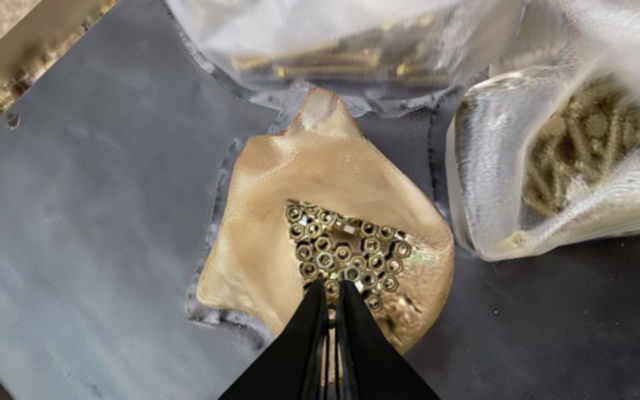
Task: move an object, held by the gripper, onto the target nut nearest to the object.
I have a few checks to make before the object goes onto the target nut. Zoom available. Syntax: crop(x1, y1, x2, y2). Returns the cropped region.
crop(260, 240, 360, 340)
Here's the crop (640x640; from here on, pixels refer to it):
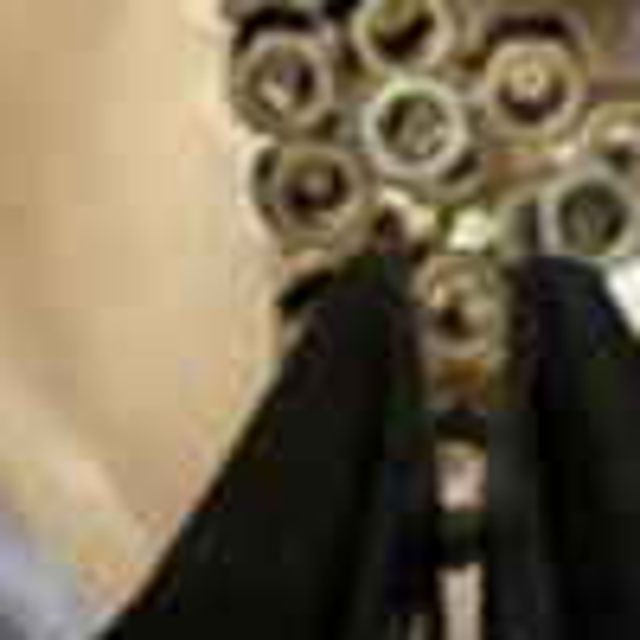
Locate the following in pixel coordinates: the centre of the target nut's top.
(460, 310)
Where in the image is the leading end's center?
(454, 465)
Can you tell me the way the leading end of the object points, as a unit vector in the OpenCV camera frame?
[0.04, 0.04, 1.00]
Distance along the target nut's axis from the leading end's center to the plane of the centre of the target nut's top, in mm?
Unclear from nearly end-on: probably 26 to 41 mm. A side view would help.
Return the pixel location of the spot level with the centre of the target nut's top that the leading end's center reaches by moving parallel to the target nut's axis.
(459, 342)
